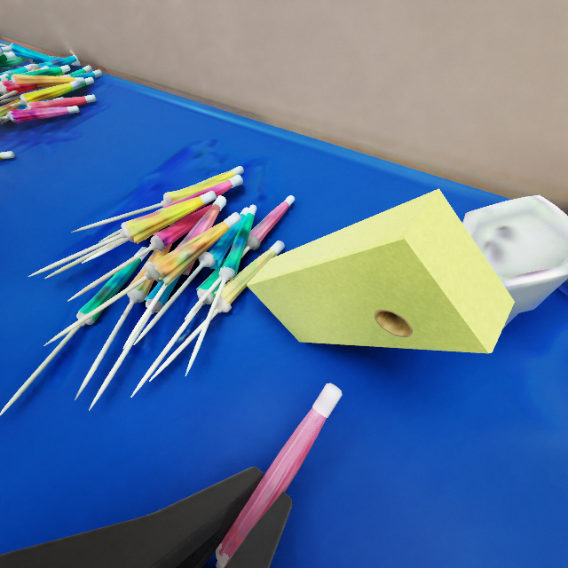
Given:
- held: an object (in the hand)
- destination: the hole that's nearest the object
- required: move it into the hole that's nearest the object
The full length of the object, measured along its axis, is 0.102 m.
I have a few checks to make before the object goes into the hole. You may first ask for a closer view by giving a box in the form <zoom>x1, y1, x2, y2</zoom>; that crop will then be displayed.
<zoom>220, 260, 420, 460</zoom>
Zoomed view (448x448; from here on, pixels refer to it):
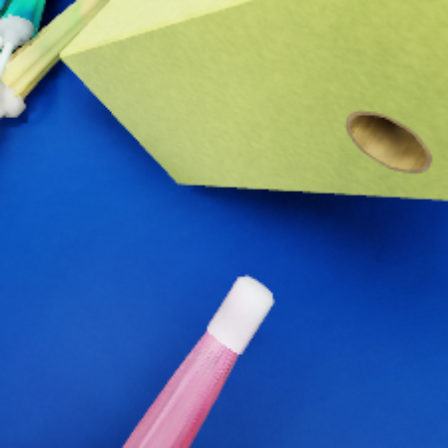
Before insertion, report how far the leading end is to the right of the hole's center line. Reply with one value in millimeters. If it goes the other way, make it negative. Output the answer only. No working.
-3.6
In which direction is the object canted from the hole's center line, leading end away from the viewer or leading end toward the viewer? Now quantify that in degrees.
toward, 20 deg
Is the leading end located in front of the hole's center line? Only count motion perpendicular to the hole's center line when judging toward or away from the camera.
no
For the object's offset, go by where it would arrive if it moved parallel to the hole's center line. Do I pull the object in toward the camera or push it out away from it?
Pull it in toward the camera, 3.9 mm.
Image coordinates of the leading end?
(260, 283)
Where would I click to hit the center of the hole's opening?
(387, 142)
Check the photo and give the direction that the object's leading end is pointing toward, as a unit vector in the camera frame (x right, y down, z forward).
[0.56, -0.83, 0.10]
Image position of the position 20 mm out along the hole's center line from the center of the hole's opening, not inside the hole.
(309, 264)
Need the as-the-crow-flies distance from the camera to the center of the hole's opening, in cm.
10.5 cm
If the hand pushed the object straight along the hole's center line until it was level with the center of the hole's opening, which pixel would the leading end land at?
(355, 139)
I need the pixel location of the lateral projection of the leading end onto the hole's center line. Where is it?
(291, 293)
